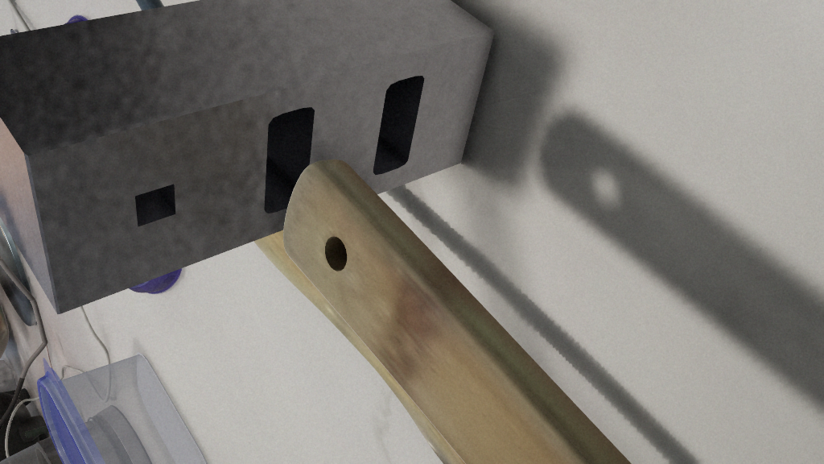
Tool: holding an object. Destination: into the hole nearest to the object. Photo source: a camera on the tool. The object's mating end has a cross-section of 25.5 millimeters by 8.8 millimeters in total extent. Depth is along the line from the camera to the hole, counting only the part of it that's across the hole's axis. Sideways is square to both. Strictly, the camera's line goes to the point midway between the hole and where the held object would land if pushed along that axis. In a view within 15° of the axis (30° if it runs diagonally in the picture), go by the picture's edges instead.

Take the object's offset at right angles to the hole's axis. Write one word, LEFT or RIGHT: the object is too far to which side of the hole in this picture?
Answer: LEFT
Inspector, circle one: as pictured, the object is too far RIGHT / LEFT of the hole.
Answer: Left
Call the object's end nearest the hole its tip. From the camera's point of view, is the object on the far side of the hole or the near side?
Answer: The near side
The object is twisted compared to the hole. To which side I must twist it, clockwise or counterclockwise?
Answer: Counterclockwise
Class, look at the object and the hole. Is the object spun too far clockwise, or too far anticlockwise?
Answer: clockwise
